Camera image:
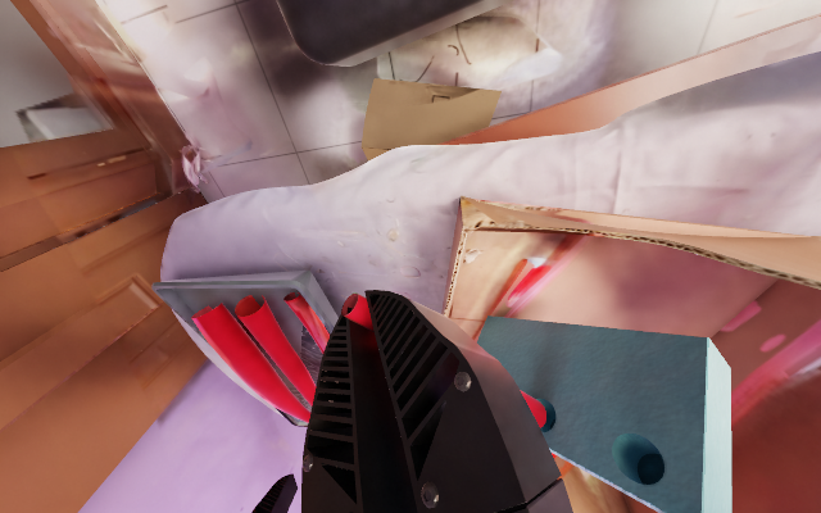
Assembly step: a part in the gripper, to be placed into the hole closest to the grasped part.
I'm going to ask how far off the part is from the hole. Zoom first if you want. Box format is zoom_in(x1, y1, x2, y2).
zoom_in(460, 370, 590, 500)
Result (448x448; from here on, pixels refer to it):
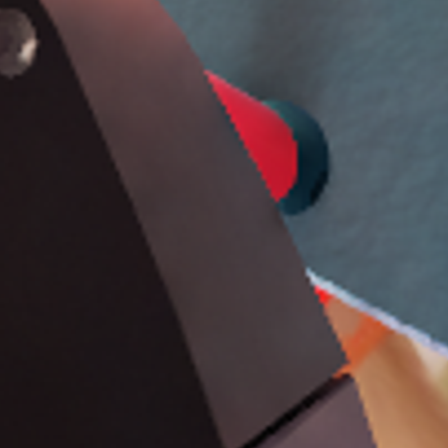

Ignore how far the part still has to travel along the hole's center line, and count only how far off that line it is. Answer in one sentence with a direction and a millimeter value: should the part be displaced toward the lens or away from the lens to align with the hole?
It should be displaced 1.9 mm toward the lens.

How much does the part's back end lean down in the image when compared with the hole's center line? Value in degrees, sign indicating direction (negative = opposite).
+2
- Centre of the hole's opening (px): (276, 155)
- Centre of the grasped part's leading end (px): (248, 152)
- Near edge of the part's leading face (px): (293, 183)
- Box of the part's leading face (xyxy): [202, 100, 297, 207]
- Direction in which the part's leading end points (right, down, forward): [0.69, 0.57, 0.45]
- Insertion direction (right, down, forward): [0.73, 0.60, 0.32]
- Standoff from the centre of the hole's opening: 3.9 mm
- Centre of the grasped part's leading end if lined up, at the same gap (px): (263, 146)
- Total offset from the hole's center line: 2.9 mm
